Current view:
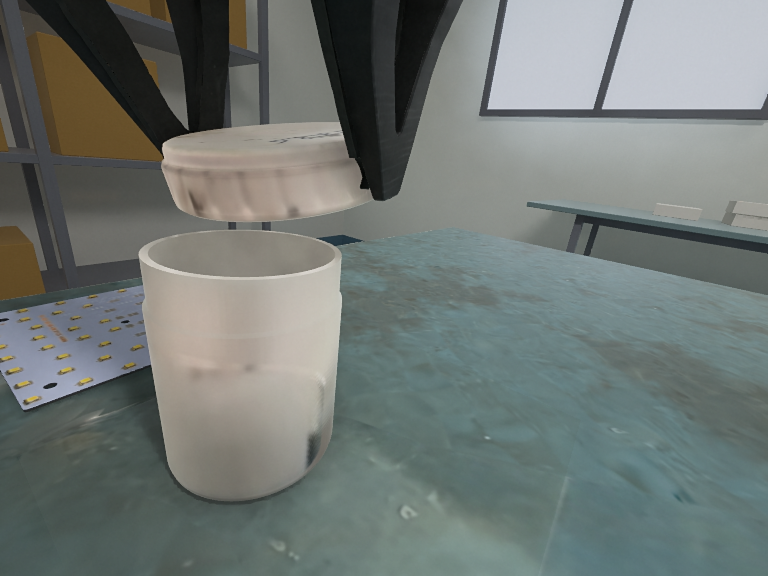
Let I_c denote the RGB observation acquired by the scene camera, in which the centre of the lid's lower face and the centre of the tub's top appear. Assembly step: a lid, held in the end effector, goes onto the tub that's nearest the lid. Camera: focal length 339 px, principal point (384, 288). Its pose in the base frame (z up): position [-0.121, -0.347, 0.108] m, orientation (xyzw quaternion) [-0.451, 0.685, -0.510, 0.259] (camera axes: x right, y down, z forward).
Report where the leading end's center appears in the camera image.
(289, 188)

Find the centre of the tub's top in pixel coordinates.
(250, 249)

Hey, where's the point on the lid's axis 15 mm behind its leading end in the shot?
(280, 135)

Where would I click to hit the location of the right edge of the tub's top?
(340, 251)

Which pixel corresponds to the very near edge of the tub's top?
(243, 280)

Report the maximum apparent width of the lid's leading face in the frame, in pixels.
216 px

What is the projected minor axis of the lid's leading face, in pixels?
53 px

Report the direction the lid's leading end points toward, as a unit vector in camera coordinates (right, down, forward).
[0.03, 0.86, 0.51]

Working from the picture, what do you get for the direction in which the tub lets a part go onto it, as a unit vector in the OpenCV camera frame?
[-0.10, 0.93, 0.35]

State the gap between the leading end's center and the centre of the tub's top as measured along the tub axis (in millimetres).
17.2 mm

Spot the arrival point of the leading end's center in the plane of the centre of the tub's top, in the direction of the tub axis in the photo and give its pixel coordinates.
(289, 242)

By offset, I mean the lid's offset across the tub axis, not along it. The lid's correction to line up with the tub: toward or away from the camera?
Toward

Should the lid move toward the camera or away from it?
toward

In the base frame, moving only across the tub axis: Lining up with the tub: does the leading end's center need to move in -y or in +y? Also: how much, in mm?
+y, 12.9 mm

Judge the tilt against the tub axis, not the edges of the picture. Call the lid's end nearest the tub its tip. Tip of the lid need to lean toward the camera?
Yes

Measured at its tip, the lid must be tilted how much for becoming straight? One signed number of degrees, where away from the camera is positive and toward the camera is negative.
-7.8°

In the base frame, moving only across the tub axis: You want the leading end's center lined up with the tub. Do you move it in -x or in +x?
-x

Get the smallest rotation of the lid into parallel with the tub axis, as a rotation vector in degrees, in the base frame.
[12, 6, 0]

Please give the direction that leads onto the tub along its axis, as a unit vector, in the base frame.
[0.00, 0.00, -1.00]

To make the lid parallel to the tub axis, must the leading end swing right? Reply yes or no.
No

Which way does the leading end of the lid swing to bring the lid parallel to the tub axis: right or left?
Left
